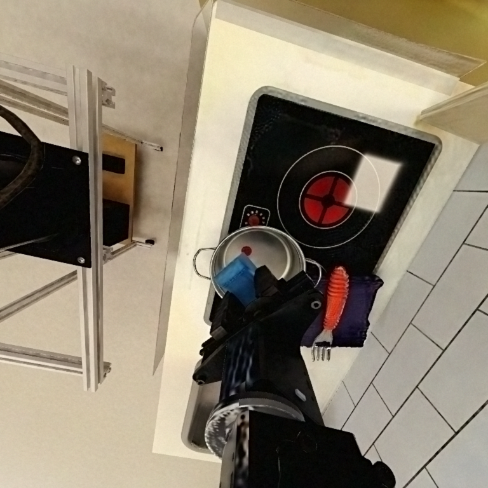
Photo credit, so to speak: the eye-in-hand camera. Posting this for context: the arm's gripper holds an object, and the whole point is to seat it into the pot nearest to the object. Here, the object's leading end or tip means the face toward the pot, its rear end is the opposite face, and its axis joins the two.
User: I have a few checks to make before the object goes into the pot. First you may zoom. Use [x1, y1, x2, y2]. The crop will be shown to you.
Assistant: [150, 180, 340, 370]
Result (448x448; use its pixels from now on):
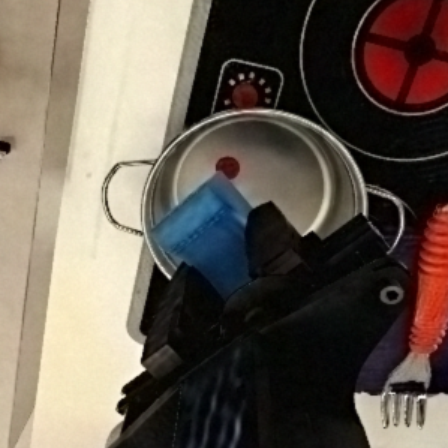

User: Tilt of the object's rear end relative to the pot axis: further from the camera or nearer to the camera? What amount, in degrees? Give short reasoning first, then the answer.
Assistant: Leading end at (242, 247)
20 mm back along its center line: (235, 266)
If it were straight, that would be at (244, 275)
The difference has a component of 8.8 px nearer to the camera
At about 2.32 px/mm, that's 8.8 / 2.32 = 3.8 mm
Its rear end leans asin(3.8 / 20) = 11° that way, so its leading end points further from the camera
Answer: nearer, 11 degrees

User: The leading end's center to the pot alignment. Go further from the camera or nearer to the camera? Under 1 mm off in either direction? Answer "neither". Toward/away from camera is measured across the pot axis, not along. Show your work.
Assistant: Leading end at (242, 247), pot at (254, 219)
Gap along the axis ≈ 12.4 mm
Pushed straight in, it lands at (241, 232)
Its miss has a component of 12.0 px further from the camera
Scale that way ≈ 2.02 px/mm
Offset = 12.0 / 2.02 = 5.9 mm
Answer: nearer

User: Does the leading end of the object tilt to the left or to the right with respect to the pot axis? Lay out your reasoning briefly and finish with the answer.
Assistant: Leading end at (242, 247)
20 mm back along its center line: (235, 266)
If it were straight, that would be at (244, 275)
The difference has a component of 7.2 px to the left
At about 2.69 px/mm, that's 7.2 / 2.69 = 2.7 mm
Its rear end leans asin(2.7 / 20) = 8° that way, so its leading end points to the right
Answer: right
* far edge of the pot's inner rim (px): (262, 309)
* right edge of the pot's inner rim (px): (363, 209)
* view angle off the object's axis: 22 degrees
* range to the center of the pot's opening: 19.0 cm
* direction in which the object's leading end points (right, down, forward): [0.16, -0.14, 0.98]
